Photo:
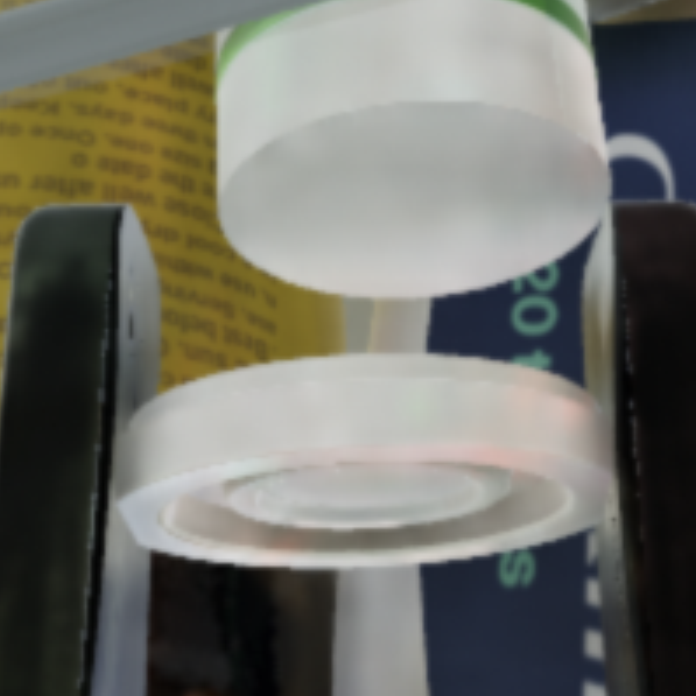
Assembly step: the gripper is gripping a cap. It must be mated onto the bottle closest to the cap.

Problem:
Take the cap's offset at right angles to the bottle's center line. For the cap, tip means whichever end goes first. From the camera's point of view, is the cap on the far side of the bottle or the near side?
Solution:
The near side
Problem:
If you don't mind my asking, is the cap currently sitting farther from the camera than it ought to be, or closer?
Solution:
closer
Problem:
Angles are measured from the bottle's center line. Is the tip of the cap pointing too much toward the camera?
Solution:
Yes
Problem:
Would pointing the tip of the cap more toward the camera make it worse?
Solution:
Yes
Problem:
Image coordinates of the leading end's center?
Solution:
(365, 424)
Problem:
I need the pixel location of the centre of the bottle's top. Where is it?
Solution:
(416, 209)
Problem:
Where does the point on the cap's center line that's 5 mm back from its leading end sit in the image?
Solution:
(367, 501)
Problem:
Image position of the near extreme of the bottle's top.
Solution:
(412, 100)
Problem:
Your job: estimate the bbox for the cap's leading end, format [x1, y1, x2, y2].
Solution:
[127, 351, 601, 483]
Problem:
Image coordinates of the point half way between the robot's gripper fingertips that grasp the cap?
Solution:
(364, 232)
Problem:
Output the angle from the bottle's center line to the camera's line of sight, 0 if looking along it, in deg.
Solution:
60
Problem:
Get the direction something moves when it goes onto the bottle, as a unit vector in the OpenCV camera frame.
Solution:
[-0.06, -0.77, 0.64]
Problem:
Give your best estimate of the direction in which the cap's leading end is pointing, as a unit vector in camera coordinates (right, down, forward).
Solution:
[-0.04, -0.85, 0.52]
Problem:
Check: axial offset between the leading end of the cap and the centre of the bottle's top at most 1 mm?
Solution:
no
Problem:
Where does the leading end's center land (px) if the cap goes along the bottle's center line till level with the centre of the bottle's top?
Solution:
(354, 196)
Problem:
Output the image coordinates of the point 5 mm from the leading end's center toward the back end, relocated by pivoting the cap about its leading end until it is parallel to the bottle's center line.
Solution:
(368, 497)
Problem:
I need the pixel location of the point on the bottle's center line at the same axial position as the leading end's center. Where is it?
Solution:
(432, 434)
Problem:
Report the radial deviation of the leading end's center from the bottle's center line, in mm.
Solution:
5.0
